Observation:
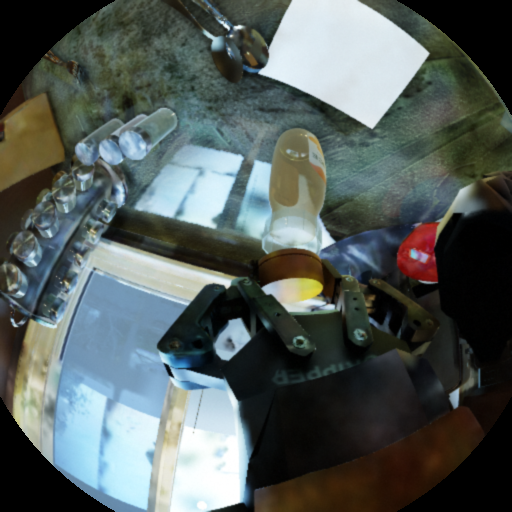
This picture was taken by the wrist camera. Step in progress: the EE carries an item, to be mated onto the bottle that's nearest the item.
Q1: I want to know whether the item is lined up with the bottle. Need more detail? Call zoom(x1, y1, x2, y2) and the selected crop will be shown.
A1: zoom(240, 210, 360, 330)
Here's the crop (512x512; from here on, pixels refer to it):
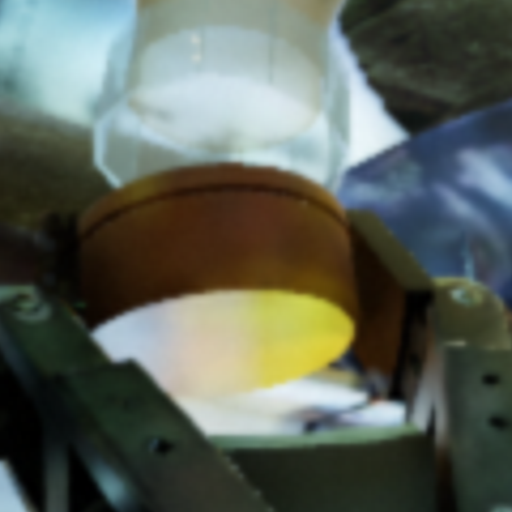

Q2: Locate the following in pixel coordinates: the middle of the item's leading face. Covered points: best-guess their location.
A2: [208, 239]

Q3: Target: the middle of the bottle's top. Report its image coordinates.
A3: [220, 160]

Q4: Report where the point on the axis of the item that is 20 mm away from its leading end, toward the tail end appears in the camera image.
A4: [217, 333]

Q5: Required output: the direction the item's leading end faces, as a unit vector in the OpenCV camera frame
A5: [0.00, -0.83, 0.56]

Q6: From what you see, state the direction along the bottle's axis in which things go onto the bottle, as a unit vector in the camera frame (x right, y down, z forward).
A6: [0.17, -0.83, 0.53]

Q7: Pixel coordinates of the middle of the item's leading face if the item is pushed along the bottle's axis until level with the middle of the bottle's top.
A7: [211, 206]

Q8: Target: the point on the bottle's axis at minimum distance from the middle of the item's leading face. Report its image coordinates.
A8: [217, 195]

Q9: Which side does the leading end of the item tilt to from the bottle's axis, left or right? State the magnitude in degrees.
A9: Left, 9.9°

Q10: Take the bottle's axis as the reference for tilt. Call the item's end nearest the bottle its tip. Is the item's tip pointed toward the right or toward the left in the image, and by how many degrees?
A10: Toward the left, 9.9°

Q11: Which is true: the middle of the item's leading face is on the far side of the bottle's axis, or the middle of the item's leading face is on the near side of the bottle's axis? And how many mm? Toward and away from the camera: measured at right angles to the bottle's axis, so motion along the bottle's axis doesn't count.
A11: Far side, 15.8 mm

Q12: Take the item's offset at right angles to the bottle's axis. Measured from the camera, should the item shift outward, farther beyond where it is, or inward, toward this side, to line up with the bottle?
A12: Inward

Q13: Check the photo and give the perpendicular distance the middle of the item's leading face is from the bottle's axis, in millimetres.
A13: 15.8 mm
